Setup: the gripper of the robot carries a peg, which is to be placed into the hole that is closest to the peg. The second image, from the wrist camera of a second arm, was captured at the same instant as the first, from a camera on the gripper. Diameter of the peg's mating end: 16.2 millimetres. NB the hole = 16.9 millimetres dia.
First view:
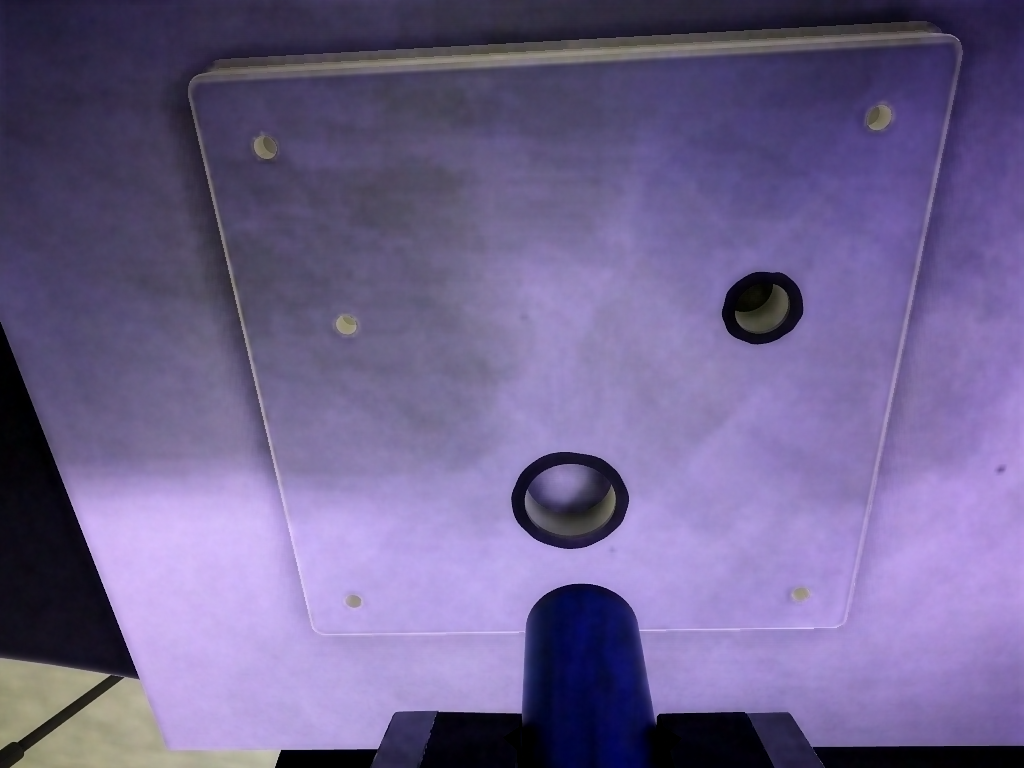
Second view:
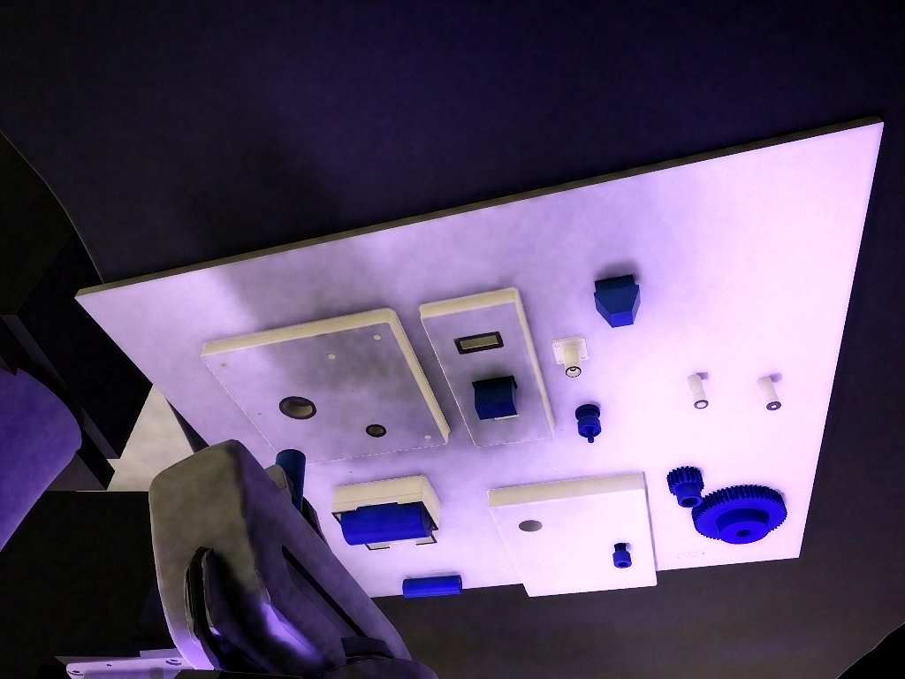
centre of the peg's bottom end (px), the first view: (581, 629)
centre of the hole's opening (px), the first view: (570, 502)
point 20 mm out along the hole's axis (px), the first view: (574, 574)
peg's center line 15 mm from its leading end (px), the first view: (586, 706)
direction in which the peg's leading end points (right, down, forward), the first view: [0.05, -0.33, 0.94]
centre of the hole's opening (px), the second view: (297, 408)
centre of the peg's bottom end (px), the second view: (291, 457)
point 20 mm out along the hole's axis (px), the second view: (291, 435)
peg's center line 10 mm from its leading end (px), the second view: (289, 472)
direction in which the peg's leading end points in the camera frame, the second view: [-0.09, -0.68, 0.73]
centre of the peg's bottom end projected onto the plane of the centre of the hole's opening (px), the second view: (302, 408)
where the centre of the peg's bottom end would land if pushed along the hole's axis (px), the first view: (572, 489)

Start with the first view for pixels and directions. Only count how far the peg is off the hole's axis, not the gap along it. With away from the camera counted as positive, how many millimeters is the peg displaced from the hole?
-3.0 mm

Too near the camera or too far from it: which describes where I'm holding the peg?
Too near the camera.

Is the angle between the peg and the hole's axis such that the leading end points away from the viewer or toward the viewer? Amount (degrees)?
7 degrees away

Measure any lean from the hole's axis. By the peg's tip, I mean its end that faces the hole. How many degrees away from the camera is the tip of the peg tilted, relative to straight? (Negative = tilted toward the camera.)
7°

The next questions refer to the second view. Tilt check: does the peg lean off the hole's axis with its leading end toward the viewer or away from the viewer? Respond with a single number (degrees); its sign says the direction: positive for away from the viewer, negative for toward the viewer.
5

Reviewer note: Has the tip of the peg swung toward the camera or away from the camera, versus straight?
The tip has swung 5° away from the camera.
